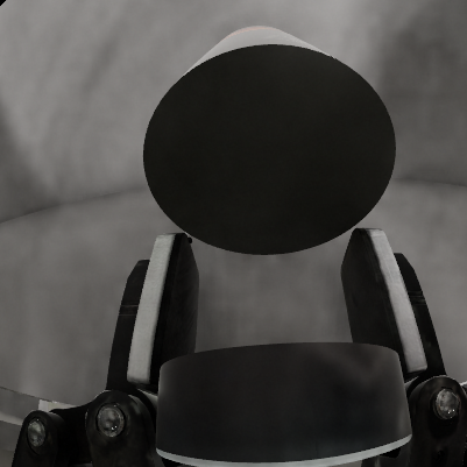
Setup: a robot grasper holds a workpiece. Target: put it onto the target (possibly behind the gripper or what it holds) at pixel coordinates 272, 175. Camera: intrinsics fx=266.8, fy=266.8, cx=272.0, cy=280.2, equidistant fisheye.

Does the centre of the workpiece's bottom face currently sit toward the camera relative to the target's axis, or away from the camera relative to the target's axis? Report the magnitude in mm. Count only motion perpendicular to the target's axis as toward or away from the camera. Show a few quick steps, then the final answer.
Leading end at [280, 379], target at [272, 175]
Gap along the axis ≈ 25.5 mm
Pushed straight on, it lands at [271, 260]
Its miss has a component of 83.9 px away from the camera
Scale that way ≈ 3.79 px/mm
Offset = 83.9 / 3.79 = 22.1 mm
=> away, 22.1 mm
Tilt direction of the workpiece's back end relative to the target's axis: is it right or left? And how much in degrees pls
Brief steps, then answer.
Leading end at [280, 379]
10 mm back along its center line: [283, 436]
If it were straight, that would be at [284, 436]
The difference has a component of 1.3 px left
At about 6.1 px/mm, that's 1.3 / 6.1 = 0.2 mm
Its back end leans asin(0.2 / 10) = 1° that way, so its leading end points right
=> left, 1°
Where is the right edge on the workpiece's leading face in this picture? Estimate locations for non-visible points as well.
[391, 366]
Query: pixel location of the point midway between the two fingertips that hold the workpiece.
[270, 244]
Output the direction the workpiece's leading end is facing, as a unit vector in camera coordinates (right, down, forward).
[-0.04, -0.85, 0.53]
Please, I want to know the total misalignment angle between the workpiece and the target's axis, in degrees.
2°
